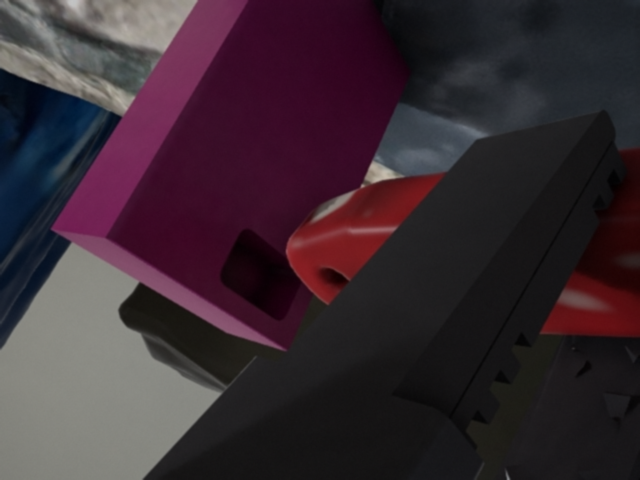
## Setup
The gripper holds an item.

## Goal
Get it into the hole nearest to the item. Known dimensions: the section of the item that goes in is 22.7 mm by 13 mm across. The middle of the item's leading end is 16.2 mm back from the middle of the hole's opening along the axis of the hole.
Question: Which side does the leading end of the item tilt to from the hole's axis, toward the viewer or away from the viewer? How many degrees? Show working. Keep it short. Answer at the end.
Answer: If it were straight, the item would be seen about 48° from end-on
It's seen about 36° from end-on
Its rear end leans 48 - 36 = 12° toward the viewer, so its leading end points away from the viewer
Final answer: away, 12°

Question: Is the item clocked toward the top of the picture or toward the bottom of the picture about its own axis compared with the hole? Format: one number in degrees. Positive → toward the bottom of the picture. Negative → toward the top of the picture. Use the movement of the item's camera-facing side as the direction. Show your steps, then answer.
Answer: Across its leading end, its midline runs from x=297, y=237 to x=335, y=282
Matched to the hole, that would run from x=293, y=244 to x=339, y=275
So it's rolled about 15° toward the top of the picture
Final answer: -15

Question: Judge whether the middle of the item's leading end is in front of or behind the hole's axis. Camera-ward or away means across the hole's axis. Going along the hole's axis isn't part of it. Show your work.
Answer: Leading end at x=316, y=260, hole at x=264, y=276
Gap along the axis ≈ 16.2 mm
Pushed straight in, it lands at x=264, y=253
Its miss has a component of 3.7 px toward the viewer
Scale that way ≈ 3.24 px/mm
Offset = 3.7 / 3.24 = 1.1 mm
Final answer: in front
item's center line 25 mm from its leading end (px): x=402, y=256
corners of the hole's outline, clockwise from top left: x=244, y=223, x=305, y=273, x=282, y=324, x=215, y=279
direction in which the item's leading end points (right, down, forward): [-0.59, 0.06, 0.80]
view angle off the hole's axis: 43°
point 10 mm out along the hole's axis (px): x=295, y=282
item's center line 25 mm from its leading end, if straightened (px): x=420, y=275
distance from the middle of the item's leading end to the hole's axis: 5.4 mm
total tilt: 14°
